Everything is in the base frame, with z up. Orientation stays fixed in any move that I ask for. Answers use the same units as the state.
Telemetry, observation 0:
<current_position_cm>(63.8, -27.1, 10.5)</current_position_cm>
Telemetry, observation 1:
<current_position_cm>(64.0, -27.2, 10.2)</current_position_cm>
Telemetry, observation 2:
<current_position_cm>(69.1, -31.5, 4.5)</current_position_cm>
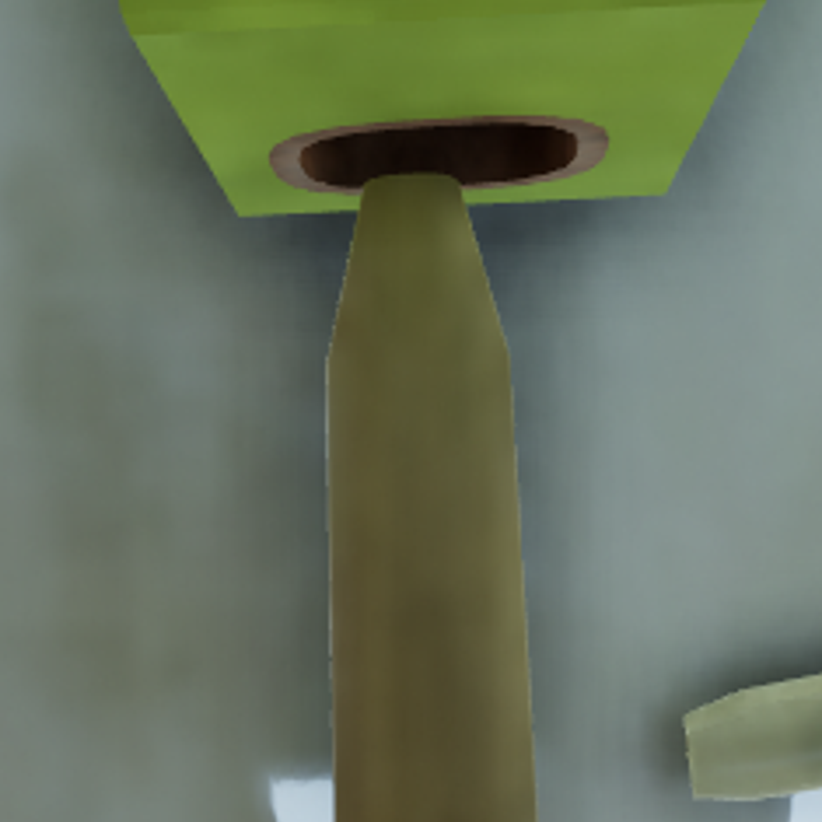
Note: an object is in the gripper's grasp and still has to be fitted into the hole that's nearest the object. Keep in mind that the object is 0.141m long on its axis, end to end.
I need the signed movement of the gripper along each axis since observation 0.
(5.3, -4.4, -6.0)

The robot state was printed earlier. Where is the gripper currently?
(69.1, -31.5, 4.5)
